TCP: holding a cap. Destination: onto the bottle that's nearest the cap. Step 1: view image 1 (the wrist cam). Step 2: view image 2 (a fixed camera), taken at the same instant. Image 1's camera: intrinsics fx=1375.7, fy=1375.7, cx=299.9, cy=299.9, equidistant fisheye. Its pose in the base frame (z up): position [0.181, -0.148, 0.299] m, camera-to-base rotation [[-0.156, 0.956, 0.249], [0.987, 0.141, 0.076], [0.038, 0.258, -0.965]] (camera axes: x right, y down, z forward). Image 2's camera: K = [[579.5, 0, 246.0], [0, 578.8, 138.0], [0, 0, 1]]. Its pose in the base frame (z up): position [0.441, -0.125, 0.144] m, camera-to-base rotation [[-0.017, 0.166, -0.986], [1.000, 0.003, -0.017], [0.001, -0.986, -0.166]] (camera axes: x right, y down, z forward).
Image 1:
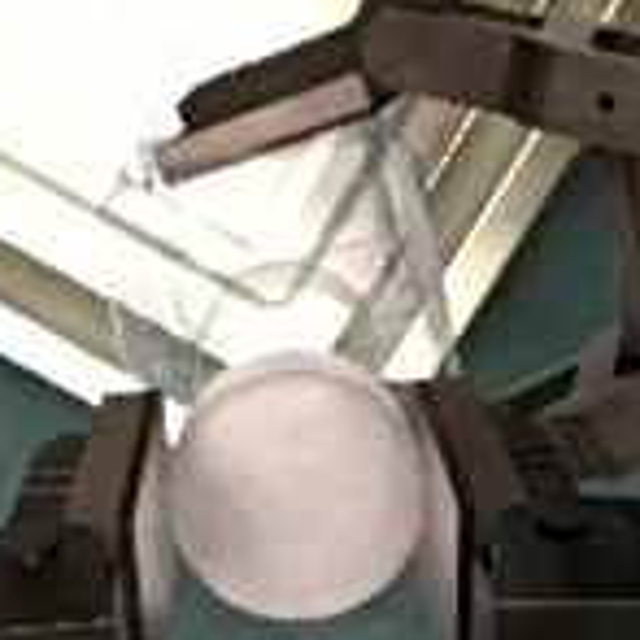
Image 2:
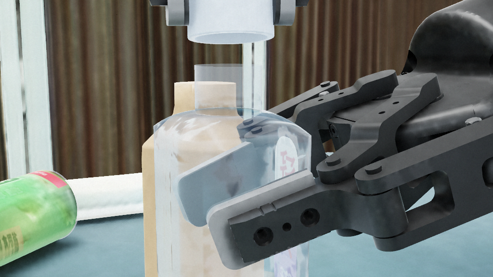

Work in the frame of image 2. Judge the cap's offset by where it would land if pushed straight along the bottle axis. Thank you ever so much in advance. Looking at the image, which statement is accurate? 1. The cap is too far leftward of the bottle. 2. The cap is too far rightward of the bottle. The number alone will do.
2

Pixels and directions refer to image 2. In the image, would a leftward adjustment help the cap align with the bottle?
Yes

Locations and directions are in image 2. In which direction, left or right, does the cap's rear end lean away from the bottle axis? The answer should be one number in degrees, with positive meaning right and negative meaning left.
-1

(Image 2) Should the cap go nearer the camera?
No

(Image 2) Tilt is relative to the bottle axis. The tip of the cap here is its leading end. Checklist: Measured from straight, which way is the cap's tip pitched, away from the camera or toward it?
The tip is pitched 8° toward the camera.
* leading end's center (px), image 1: (294, 466)
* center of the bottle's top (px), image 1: (285, 340)
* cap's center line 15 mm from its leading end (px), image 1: (297, 499)
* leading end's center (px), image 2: (231, 38)
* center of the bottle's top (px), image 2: (228, 111)
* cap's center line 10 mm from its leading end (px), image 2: (230, 8)
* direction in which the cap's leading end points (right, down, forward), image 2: [0.03, 1.00, 0.03]
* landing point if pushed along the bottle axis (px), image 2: (231, 113)
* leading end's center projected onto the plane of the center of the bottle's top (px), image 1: (288, 397)

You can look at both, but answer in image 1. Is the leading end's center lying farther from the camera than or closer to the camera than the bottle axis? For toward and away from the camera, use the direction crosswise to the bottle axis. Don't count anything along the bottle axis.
farther
